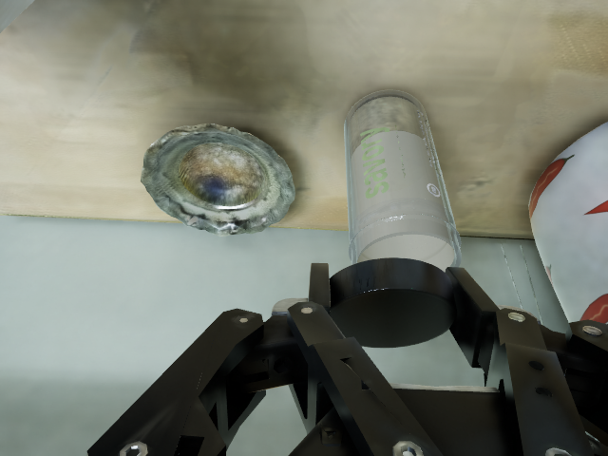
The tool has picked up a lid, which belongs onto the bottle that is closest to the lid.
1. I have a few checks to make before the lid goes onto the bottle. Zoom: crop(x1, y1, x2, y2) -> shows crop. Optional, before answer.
crop(220, 110, 520, 410)
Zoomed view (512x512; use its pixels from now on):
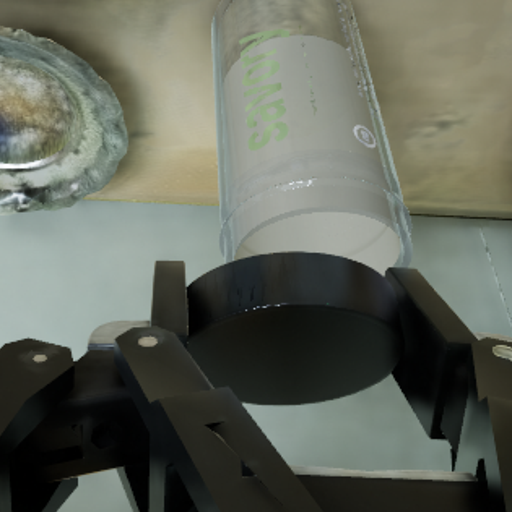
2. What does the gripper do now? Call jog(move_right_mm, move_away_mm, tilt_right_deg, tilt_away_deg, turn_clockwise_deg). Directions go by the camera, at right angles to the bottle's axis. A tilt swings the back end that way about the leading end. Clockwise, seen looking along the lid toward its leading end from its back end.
jog(9.5, 4.2, 0, -1, 0)
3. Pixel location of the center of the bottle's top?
(316, 263)
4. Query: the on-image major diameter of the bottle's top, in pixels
190
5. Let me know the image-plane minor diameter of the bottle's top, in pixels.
102
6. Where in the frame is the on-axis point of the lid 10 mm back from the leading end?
(287, 351)
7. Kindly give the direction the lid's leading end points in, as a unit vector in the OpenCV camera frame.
[0.03, -0.78, 0.63]
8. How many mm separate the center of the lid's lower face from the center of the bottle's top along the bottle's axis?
15.4 mm
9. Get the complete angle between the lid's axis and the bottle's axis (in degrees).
1
